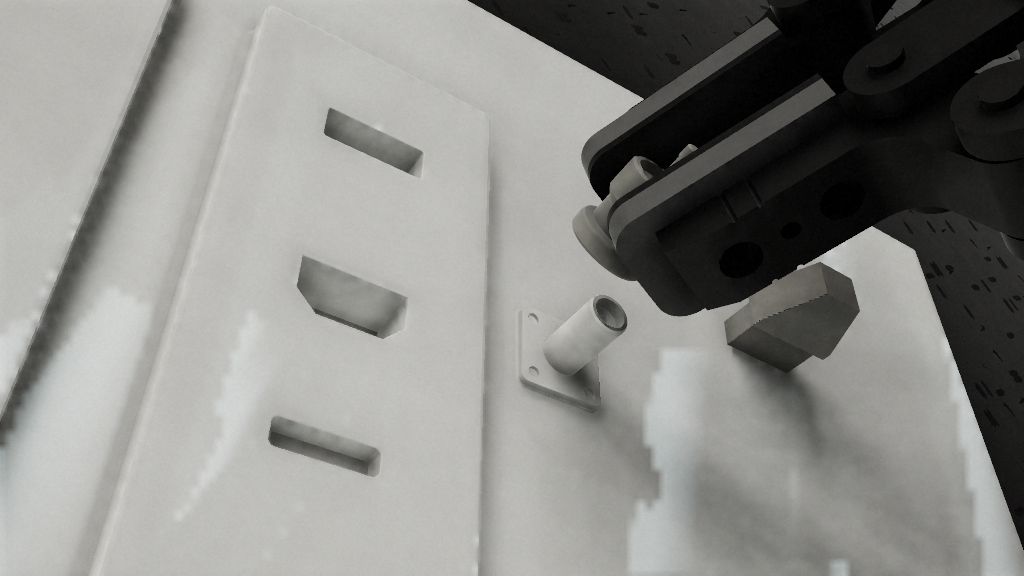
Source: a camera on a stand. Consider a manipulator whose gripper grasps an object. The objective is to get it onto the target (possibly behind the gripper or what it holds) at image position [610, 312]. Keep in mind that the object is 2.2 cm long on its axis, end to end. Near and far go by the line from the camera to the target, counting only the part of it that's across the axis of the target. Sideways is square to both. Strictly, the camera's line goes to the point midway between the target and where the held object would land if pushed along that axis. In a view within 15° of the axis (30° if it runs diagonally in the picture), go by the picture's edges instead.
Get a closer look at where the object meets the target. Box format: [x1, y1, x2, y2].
[420, 160, 700, 440]
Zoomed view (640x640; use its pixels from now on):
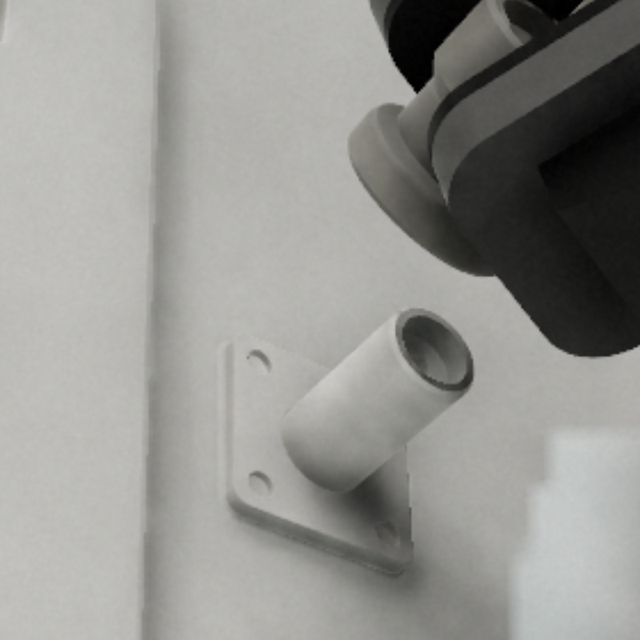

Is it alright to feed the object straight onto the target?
Not yet. Swing the object's rear end 3.4 deg down in the image and 15.5 deg toward the camera, pivoting on its leading end. Move the object 8 mm down in the image and 7 mm away from the camera. Then push it straight on.
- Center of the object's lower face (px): (422, 205)
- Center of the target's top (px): (434, 349)
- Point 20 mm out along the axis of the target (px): (603, 201)
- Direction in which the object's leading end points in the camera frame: [-0.62, 0.68, 0.40]

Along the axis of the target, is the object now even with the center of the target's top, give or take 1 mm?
No
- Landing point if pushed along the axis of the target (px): (317, 305)
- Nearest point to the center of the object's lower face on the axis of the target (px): (542, 254)
